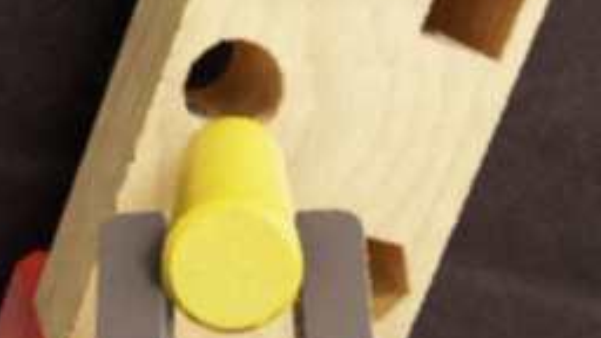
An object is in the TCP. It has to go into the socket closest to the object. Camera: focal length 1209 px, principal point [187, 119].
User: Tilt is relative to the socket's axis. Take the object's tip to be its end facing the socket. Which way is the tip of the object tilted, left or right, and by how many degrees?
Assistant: Right, 15 degrees
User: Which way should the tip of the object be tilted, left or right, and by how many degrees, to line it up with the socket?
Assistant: Left, 15 degrees
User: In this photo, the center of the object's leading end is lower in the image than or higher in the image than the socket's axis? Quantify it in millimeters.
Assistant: lower, 10 mm
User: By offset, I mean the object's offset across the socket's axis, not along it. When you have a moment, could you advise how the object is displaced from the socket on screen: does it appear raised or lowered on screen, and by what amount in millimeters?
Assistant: Lowered, 10 mm
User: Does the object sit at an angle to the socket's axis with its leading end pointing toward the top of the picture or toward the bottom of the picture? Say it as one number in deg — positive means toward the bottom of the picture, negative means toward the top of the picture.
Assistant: +7
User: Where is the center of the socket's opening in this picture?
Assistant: [234, 90]
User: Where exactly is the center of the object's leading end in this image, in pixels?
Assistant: [232, 165]
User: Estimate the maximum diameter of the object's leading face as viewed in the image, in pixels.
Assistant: 101 px
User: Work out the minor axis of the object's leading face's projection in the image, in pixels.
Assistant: 98 px
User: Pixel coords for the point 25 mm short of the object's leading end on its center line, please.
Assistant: [232, 205]
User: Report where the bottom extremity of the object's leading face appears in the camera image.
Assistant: [231, 214]
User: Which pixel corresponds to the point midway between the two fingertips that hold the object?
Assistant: [232, 257]
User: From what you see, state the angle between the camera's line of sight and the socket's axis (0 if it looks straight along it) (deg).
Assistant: 22°
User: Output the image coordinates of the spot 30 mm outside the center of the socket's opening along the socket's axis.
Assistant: [293, 148]
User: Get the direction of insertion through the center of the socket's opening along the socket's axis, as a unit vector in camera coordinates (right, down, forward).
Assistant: [-0.23, -0.28, 0.93]
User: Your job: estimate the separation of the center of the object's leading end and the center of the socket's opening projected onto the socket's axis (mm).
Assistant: 6 mm
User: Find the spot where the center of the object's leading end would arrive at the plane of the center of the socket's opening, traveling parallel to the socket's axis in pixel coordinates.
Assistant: [221, 152]
